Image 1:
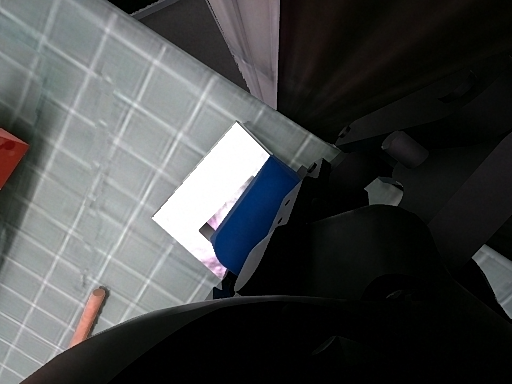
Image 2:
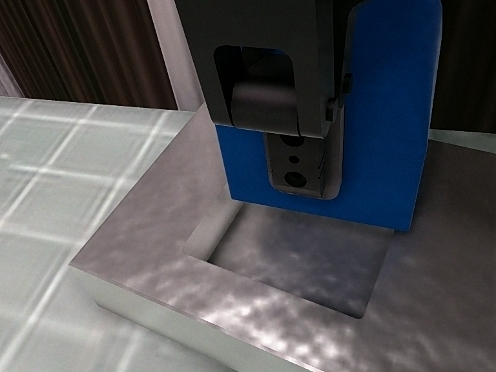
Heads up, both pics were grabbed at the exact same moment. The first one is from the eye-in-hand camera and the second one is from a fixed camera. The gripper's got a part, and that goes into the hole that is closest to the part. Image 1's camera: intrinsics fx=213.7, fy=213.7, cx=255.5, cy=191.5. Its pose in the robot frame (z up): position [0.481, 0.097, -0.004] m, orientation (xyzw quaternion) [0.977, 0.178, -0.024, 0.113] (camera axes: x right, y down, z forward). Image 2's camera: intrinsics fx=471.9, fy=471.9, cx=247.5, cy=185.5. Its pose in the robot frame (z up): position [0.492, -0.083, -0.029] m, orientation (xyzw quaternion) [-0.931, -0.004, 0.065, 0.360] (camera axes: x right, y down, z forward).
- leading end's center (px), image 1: (279, 213)
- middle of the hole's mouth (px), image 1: (253, 231)
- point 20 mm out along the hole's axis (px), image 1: (250, 242)
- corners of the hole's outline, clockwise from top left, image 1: (252, 174), (312, 232), (255, 283), (197, 231)
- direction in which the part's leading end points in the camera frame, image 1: [0.09, -0.21, 0.97]
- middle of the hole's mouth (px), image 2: (301, 210)
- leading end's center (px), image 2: (333, 152)
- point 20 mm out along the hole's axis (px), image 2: (299, 173)
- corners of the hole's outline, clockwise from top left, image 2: (259, 134), (415, 172), (361, 320), (179, 251)
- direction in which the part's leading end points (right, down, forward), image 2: [0.12, 0.67, 0.73]
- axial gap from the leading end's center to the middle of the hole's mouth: 6 mm
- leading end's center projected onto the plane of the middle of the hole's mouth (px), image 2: (333, 162)
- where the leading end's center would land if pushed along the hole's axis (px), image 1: (279, 210)
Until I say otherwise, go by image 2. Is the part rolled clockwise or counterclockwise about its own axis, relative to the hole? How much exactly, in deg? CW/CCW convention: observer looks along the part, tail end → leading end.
counterclockwise, 8 deg
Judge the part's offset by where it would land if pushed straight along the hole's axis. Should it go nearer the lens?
Yes
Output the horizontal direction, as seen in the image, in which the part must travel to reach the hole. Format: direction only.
left
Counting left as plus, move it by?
12 mm
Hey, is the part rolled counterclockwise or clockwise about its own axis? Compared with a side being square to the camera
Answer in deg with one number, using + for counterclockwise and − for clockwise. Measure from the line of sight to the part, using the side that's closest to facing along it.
-11
